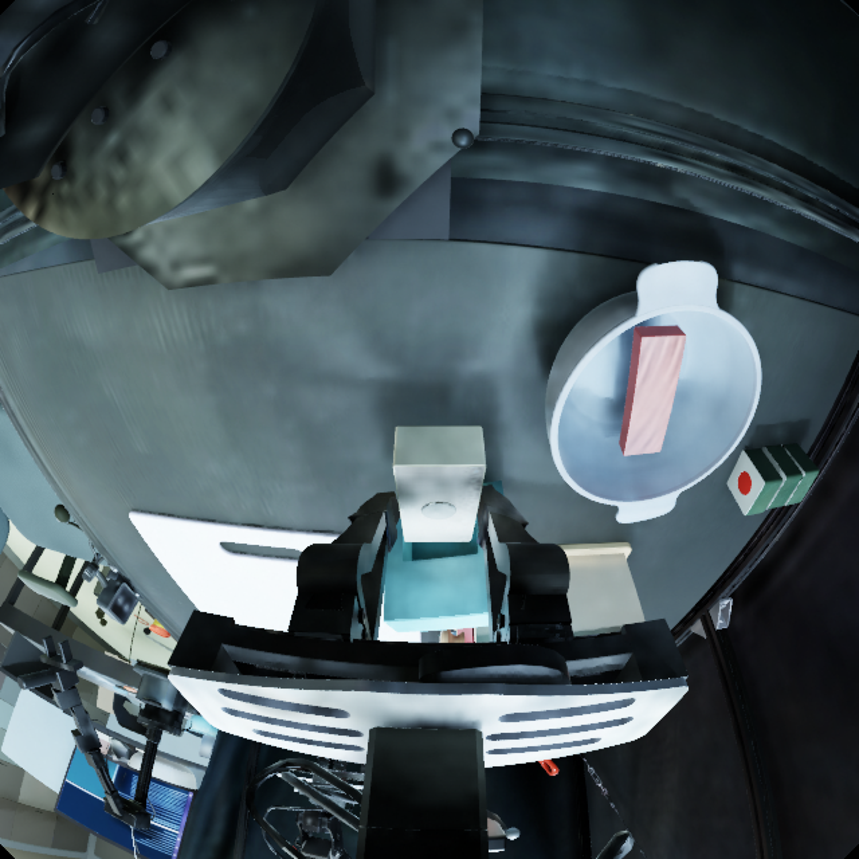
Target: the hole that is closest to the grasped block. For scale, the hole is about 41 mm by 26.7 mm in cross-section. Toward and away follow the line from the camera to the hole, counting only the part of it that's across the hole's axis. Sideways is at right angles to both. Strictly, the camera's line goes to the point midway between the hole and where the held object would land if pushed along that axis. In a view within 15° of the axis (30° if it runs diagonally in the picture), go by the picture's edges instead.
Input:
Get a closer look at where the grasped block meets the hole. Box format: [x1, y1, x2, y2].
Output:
[350, 370, 540, 560]
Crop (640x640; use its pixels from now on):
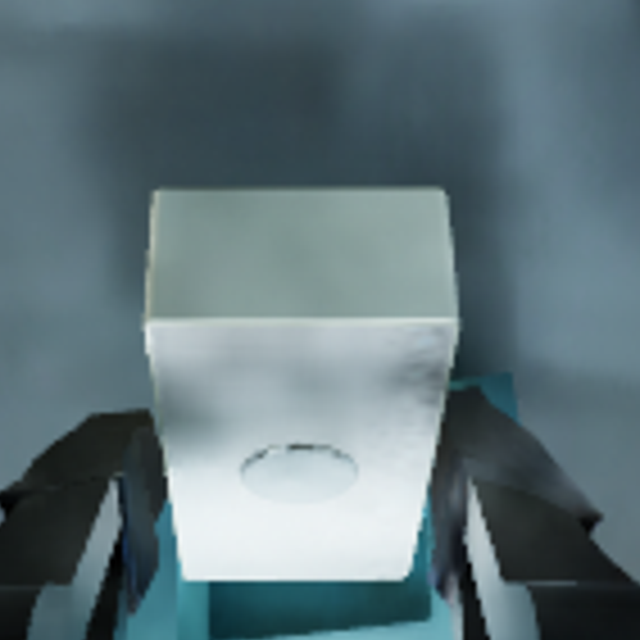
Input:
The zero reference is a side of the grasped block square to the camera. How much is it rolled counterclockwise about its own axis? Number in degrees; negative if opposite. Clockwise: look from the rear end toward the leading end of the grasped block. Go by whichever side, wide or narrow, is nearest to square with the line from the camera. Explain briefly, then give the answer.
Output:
Across its leading end, its midline runs from (185, 522) to (404, 521)
Square to the camera, that would run from (185, 518) to (404, 525)
So it's rolled about 2° counterclockwise
=> 2
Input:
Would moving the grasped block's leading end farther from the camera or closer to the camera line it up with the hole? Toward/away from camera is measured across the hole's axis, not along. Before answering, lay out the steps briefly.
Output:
Leading end at (295, 522), hole at (300, 559)
Gap along the axis ≈ 6.7 mm
Pushed straight in, it lands at (303, 540)
Its miss has a component of 16.3 px farther from the camera
Scale that way ≈ 5.39 px/mm
Offset = 16.3 / 5.39 = 3.0 mm
=> Closer
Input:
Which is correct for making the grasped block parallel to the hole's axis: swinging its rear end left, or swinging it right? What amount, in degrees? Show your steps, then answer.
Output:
Leading end at (295, 522)
50 mm back along its center line: (300, 344)
If it were straight, that would be at (219, 350)
The difference has a component of 76.4 px right
At about 7.72 px/mm, that's 76.4 / 7.72 = 9.9 mm
Its rear end leans asin(9.9 / 50) = 11° that way, so its leading end points left
=> Left, 11°
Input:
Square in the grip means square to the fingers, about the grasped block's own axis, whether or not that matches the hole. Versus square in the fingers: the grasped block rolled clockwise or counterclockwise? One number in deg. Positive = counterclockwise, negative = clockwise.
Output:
0
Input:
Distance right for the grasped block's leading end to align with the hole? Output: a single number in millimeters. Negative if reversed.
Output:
-1.7
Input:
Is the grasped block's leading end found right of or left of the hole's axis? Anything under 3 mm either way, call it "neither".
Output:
neither
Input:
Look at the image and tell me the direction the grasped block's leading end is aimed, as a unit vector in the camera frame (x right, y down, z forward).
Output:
[0.00, 0.65, 0.76]
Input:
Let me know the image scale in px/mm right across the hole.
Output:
6.2
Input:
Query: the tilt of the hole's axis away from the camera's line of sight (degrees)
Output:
28°
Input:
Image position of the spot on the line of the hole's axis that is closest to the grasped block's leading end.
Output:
(292, 542)
